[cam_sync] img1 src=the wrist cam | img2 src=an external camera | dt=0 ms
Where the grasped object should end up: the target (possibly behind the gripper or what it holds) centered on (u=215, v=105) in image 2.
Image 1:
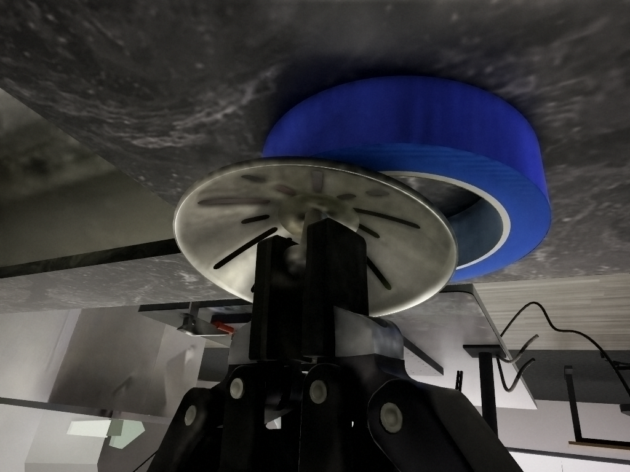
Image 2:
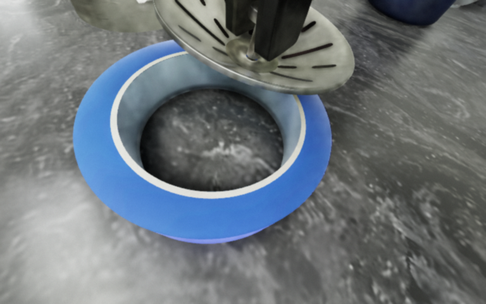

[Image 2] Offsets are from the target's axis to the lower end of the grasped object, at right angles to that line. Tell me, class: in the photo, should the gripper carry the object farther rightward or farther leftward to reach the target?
It should carry it farther leftward.
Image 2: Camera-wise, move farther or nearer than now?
Nearer
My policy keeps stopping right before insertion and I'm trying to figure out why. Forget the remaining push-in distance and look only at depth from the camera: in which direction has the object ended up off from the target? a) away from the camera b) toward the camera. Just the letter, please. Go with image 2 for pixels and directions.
a
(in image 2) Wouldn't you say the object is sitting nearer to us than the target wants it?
No
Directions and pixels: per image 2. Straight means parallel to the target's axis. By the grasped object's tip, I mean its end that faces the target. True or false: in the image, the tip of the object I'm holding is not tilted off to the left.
False
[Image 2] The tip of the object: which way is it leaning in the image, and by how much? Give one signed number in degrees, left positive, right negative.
7°
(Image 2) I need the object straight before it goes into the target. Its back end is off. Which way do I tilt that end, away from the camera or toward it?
Toward the camera.
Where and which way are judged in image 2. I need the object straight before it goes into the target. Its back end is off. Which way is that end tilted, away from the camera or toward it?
Away from the camera.
